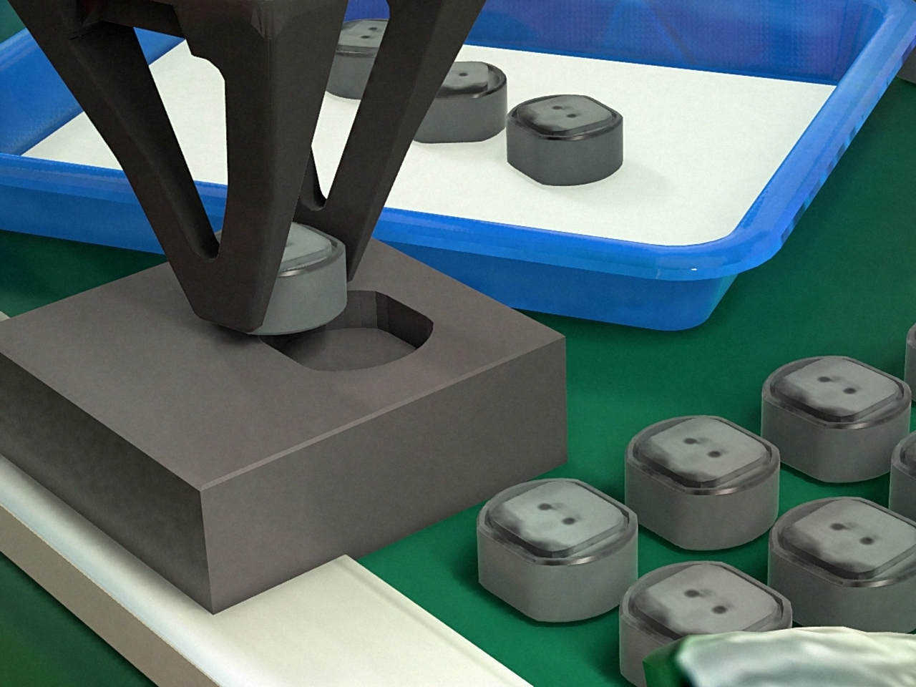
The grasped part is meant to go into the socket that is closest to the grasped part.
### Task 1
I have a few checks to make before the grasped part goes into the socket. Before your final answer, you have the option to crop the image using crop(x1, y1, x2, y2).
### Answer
crop(0, 90, 560, 650)
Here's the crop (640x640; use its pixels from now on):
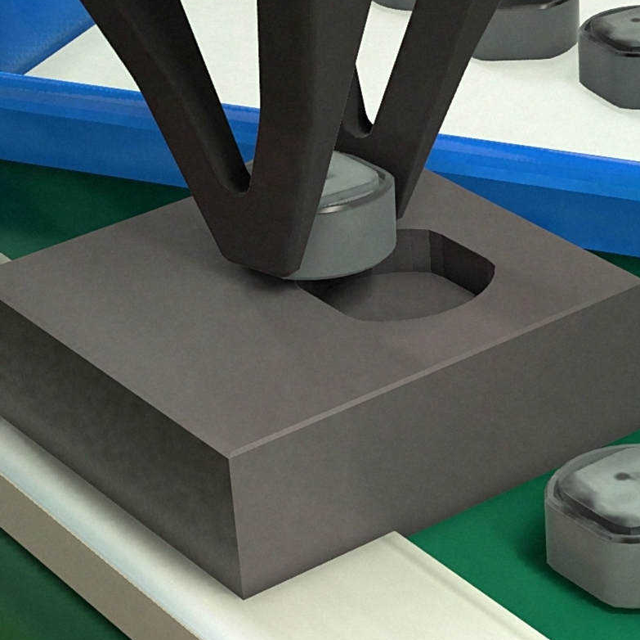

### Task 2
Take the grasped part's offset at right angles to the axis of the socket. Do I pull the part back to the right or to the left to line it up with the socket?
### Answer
right

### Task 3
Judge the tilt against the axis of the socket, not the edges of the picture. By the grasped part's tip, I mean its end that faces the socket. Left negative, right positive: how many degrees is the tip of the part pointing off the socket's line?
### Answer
-1.8°

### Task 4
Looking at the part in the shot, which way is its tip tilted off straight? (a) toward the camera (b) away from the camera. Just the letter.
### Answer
a

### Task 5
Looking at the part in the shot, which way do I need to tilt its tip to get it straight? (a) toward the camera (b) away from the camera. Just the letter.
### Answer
b

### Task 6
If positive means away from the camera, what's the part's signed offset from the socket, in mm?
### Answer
+9.5 mm

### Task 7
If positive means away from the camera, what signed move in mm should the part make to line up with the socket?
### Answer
-9.5 mm

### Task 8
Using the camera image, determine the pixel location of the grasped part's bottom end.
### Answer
(313, 249)

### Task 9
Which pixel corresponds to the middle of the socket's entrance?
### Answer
(394, 273)

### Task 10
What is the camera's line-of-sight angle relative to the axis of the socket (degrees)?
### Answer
62.7°

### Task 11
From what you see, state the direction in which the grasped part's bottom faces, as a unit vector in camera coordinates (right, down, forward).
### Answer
[0.01, 0.91, 0.41]

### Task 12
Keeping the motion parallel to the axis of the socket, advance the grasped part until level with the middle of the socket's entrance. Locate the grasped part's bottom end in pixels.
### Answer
(313, 253)
